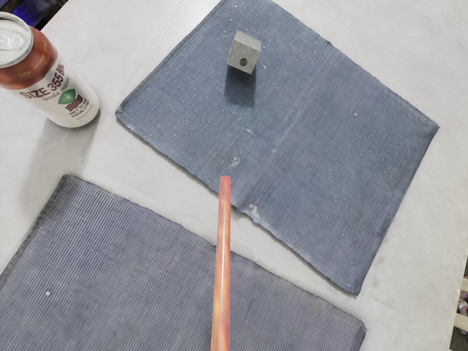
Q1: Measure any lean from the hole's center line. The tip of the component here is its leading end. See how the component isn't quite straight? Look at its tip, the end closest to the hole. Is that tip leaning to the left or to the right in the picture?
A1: Left
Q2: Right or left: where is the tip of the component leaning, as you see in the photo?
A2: left
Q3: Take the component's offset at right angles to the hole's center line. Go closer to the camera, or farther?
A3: Closer.
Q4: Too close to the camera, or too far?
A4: Too far.
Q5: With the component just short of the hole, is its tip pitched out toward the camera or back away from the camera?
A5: Back away from the camera
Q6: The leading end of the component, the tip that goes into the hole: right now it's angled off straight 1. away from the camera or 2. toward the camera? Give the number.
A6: 1
